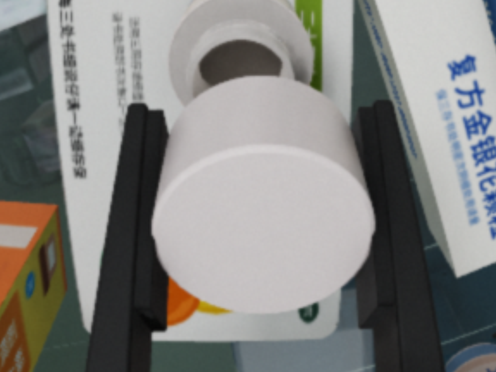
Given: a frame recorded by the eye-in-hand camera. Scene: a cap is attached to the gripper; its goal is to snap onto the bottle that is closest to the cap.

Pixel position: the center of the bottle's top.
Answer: (240, 87)
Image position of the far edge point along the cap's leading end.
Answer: (264, 231)
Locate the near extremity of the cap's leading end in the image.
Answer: (256, 74)
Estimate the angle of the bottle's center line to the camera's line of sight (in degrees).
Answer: 16
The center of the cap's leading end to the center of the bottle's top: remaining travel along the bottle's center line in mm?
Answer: 20.7 mm
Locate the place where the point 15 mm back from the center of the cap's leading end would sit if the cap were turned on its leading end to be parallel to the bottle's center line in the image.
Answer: (263, 189)
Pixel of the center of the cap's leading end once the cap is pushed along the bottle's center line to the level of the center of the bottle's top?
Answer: (257, 127)
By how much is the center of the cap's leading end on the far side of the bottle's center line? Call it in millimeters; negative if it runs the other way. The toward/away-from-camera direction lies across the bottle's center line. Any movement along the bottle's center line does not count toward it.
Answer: 10.4
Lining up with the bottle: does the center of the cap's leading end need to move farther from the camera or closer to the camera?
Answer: closer
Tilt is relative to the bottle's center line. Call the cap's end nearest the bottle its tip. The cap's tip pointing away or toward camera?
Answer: toward
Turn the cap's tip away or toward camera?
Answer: away
